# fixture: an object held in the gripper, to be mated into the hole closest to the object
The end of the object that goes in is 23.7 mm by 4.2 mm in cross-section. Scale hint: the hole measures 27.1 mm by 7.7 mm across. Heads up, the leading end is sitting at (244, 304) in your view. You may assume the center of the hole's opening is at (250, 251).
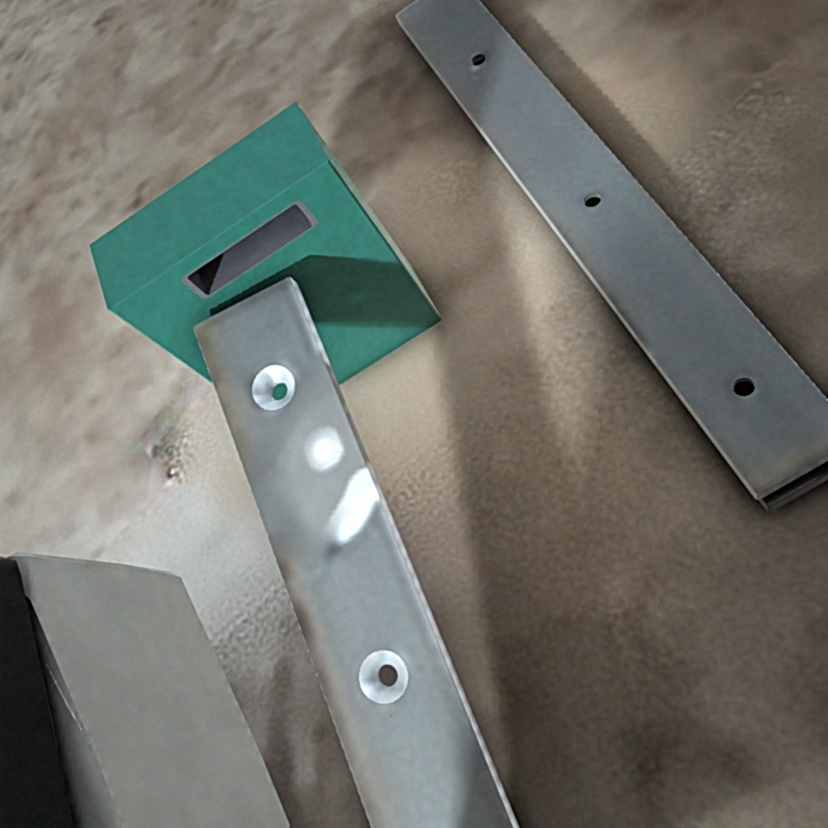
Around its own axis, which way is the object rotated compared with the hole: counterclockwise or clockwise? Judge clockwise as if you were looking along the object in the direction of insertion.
Clockwise
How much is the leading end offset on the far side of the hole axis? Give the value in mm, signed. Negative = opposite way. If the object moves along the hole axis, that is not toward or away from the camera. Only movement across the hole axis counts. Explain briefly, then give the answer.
Leading end at (244, 304), hole at (250, 251)
Gap along the axis ≈ 4.5 mm
Pushed straight in, it lands at (238, 289)
Its miss has a component of 31.3 px away from the camera
Scale that way ≈ 3.45 px/mm
Offset = 31.3 / 3.45 = 9.1 mm
Answer: 9.1
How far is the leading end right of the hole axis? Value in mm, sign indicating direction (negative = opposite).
-5.4
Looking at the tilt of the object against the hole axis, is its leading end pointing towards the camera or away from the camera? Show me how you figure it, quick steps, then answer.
If it were straight, the object would be seen about 47° from end-on
It's seen about 62° from end-on
Its tail end leans 62 - 47 = 15° away from the camera, so its leading end points towards the camera
Answer: Towards
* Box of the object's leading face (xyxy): [191, 275, 297, 331]
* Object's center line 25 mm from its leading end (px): (284, 407)
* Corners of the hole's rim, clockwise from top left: (185, 277), (295, 203), (313, 225), (207, 296)
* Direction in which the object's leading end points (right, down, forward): [-0.38, -0.88, 0.29]
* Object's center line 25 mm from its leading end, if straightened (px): (281, 392)
